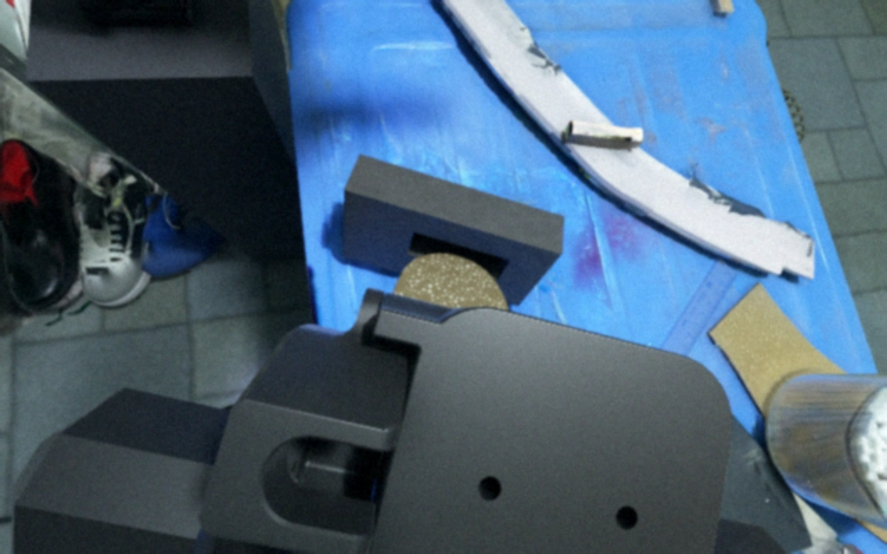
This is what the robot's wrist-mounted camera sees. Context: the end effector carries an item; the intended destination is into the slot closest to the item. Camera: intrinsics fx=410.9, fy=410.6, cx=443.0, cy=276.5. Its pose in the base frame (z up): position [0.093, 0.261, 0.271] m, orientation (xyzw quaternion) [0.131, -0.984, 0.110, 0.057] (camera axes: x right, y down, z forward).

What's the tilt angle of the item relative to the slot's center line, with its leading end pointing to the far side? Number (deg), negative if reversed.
+4
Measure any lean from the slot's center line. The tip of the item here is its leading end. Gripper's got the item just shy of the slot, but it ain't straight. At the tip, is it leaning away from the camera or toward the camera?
Away
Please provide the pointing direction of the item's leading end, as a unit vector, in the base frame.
[-0.01, -0.92, -0.39]
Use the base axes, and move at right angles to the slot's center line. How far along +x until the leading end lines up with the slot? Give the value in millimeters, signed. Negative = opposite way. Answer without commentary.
+0.1
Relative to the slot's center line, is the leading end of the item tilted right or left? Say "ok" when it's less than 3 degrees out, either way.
ok
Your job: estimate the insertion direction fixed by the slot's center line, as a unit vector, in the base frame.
[0.00, -0.94, -0.33]
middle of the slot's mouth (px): [457, 257]
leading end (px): [455, 264]
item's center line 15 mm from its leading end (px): [451, 284]
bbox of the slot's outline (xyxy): [406, 231, 510, 280]
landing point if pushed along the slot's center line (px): [456, 259]
